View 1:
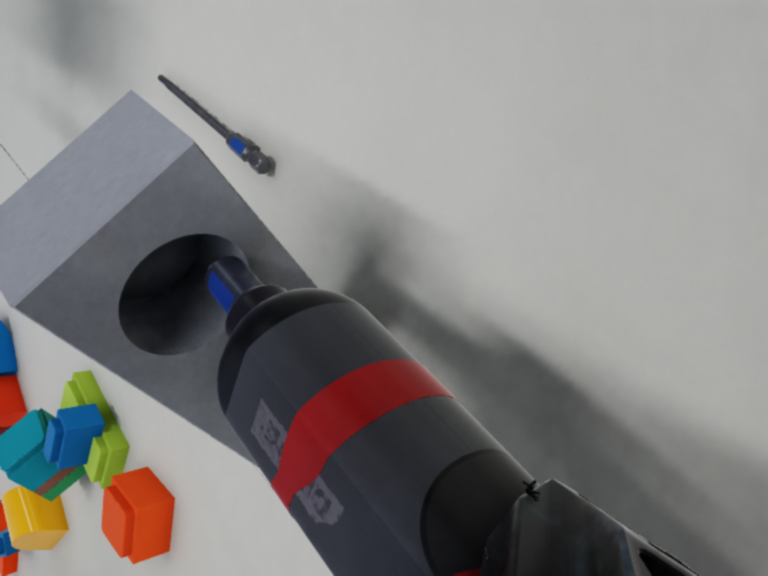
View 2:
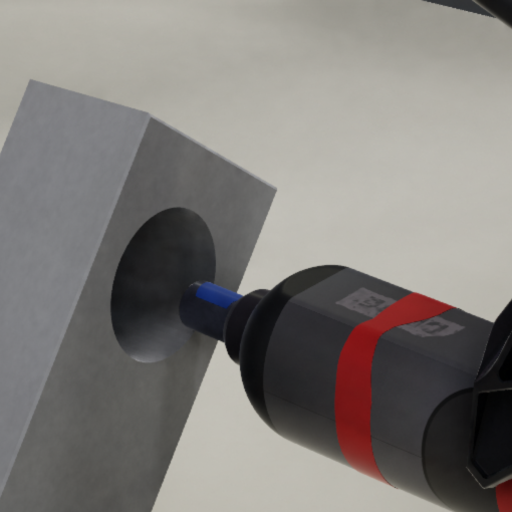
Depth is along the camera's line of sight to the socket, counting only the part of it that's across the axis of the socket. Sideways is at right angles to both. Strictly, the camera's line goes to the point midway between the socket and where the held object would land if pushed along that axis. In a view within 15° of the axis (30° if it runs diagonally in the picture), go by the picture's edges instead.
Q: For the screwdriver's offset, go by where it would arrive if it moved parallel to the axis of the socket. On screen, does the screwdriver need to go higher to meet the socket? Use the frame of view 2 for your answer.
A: Yes
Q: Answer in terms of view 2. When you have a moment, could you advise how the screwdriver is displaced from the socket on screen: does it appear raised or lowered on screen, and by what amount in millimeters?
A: Lowered, 1.6 mm
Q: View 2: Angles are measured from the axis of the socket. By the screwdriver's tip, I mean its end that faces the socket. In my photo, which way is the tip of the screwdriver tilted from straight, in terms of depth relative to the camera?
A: Away from the camera
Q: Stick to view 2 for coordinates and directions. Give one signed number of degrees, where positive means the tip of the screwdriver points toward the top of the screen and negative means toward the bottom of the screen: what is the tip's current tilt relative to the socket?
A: 3
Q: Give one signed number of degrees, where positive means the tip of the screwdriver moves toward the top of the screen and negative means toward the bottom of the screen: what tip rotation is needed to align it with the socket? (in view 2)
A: -3
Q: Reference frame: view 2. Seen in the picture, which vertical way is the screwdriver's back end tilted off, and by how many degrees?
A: Down, 3°
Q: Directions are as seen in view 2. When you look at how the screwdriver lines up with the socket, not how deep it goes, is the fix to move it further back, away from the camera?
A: No
